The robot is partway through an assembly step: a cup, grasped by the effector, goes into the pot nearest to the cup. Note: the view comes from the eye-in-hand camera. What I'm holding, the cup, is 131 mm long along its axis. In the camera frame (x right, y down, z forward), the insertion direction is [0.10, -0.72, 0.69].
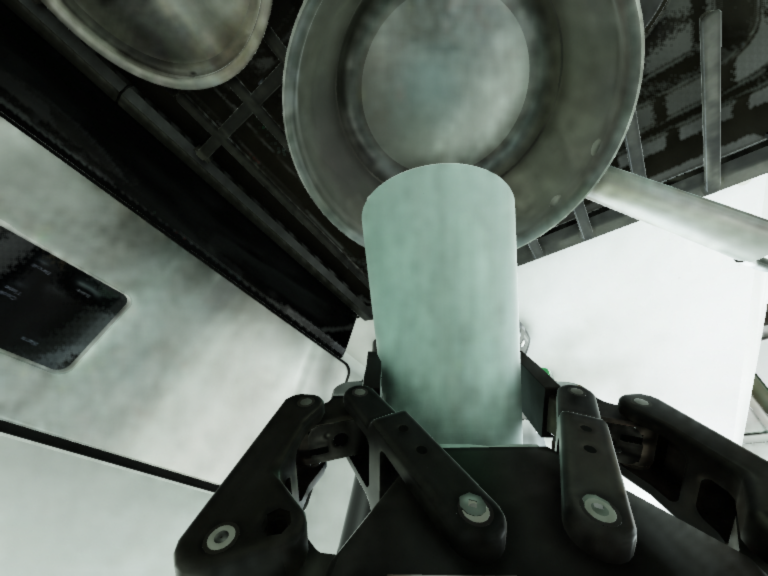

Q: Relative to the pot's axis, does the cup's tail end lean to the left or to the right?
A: right
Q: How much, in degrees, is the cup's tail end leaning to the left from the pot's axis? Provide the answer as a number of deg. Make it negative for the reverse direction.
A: -2
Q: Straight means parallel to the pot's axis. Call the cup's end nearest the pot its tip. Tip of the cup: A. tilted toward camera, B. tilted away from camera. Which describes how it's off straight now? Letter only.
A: A
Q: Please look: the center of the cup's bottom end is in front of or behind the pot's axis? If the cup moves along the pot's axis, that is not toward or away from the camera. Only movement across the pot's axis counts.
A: behind
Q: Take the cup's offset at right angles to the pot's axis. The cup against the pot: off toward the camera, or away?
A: away
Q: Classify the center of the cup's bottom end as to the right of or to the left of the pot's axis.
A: left
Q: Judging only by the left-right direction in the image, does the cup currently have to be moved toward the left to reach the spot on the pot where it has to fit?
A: No
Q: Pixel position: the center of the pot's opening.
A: x=444, y=146
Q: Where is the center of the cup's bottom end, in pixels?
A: x=435, y=219
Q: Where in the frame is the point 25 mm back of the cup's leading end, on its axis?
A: x=438, y=255
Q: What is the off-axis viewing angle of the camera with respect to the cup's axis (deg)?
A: 54
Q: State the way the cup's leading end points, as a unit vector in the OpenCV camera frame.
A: [0.00, -0.91, 0.41]
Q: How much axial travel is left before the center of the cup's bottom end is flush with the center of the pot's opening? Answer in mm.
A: 28.7 mm
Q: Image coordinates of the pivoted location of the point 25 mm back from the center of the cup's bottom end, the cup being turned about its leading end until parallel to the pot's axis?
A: x=435, y=245
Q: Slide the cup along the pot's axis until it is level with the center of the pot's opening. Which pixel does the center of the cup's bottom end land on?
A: x=434, y=195
